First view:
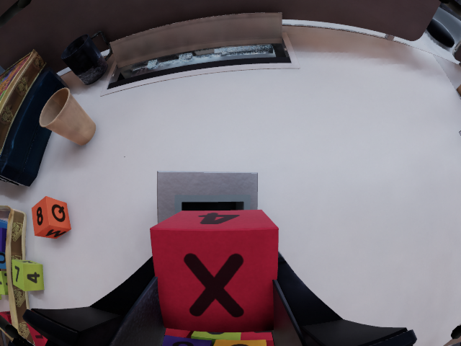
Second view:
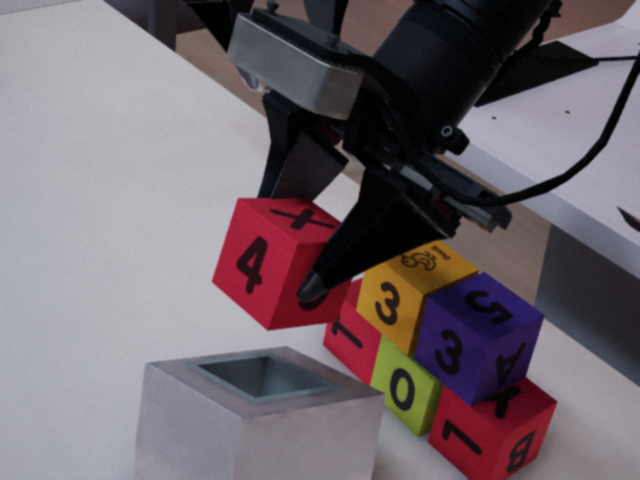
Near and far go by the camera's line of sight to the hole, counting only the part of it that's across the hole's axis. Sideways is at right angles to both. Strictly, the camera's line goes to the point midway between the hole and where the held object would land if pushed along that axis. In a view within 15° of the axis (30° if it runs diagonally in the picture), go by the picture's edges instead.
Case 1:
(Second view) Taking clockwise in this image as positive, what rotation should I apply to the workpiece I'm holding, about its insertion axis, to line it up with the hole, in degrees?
+2°

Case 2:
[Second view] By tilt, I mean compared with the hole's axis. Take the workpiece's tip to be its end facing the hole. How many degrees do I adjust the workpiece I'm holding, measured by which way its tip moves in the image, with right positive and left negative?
10°

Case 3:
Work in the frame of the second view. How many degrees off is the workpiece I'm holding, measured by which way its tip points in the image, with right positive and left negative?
-10°

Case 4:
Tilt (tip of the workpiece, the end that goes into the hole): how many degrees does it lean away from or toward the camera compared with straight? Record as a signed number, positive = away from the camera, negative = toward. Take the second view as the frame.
11°
